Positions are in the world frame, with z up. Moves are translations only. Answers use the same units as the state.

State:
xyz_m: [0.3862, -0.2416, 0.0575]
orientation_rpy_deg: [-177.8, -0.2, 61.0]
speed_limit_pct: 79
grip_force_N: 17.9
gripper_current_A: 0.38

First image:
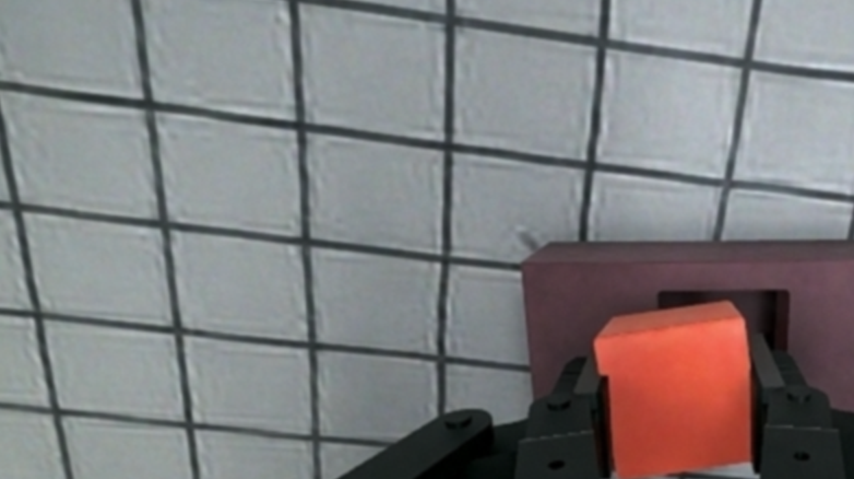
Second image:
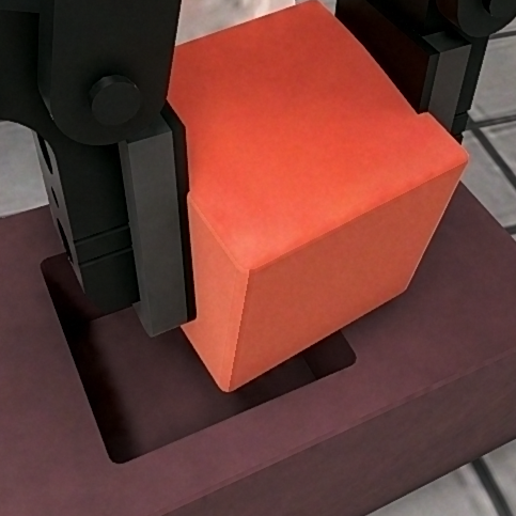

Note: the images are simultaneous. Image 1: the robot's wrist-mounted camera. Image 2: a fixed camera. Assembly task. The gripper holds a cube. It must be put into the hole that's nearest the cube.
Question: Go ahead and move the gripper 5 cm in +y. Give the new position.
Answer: [0.3862, -0.1916, 0.0575]
